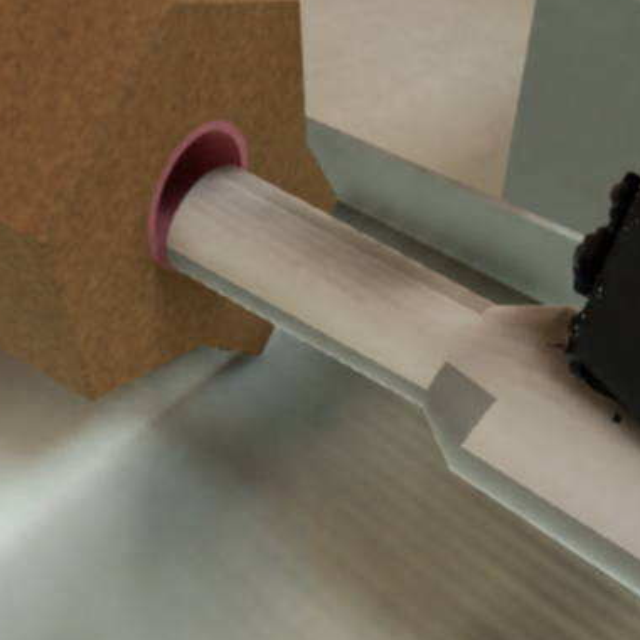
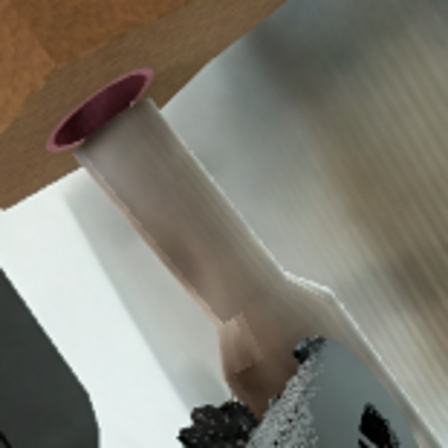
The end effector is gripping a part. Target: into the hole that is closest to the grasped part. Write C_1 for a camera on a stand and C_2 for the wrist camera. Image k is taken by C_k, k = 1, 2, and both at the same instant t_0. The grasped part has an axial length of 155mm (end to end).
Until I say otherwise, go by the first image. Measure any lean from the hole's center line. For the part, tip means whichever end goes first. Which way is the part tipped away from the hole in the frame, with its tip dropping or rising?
rising

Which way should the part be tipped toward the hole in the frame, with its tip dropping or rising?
dropping

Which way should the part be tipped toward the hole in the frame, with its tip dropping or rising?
dropping

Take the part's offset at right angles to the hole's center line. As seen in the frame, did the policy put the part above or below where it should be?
Below

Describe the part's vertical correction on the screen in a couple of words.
Move it up
